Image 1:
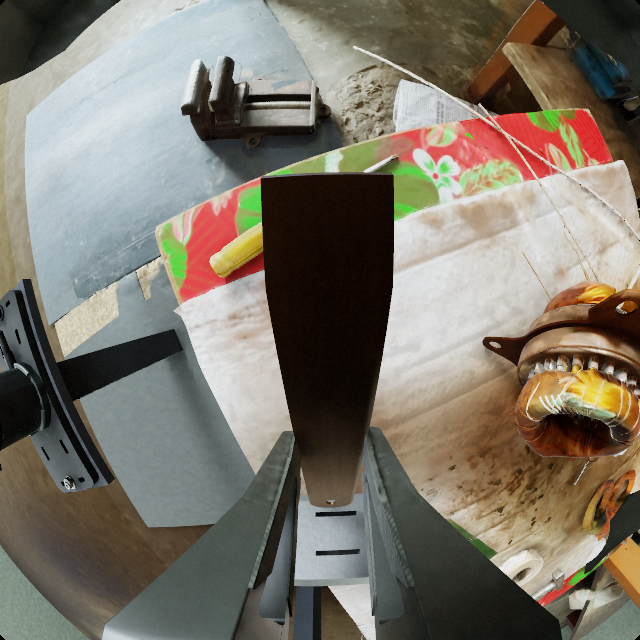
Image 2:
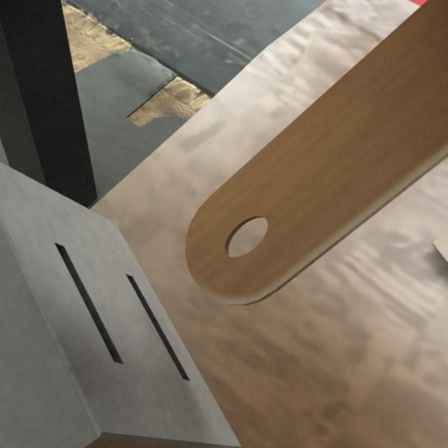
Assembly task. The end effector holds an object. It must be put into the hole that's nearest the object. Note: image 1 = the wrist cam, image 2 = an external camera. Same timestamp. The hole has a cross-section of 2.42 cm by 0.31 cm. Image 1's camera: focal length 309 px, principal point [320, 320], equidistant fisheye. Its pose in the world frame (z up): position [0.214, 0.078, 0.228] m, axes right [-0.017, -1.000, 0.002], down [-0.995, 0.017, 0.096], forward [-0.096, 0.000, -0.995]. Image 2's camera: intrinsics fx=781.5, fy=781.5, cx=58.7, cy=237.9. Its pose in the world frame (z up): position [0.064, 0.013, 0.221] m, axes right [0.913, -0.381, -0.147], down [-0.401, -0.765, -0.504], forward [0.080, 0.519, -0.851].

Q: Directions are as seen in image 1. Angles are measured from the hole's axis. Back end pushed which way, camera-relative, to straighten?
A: Away from the camera.

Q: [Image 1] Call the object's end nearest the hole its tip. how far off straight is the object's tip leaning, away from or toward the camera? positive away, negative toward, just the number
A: +8°

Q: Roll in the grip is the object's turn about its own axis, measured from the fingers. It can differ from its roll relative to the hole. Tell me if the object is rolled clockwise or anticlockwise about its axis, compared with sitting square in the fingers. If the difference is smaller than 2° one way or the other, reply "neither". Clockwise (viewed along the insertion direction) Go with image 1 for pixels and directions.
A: neither

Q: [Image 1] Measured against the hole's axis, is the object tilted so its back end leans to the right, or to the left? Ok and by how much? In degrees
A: 0°
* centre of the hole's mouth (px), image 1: [336, 513]
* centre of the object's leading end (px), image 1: [331, 506]
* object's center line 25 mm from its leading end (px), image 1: [331, 494]
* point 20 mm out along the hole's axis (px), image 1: [337, 501]
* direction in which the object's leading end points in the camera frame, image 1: [0.03, 0.75, 0.66]
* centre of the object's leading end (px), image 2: [195, 281]
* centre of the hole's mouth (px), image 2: [156, 325]
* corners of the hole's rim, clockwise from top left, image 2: [125, 273], [132, 276], [190, 381], [183, 379]
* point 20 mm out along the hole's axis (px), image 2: [242, 263]
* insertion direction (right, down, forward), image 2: [-0.73, 0.59, 0.33]
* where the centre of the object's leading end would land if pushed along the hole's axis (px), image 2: [151, 313]
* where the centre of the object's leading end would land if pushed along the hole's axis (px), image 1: [331, 513]
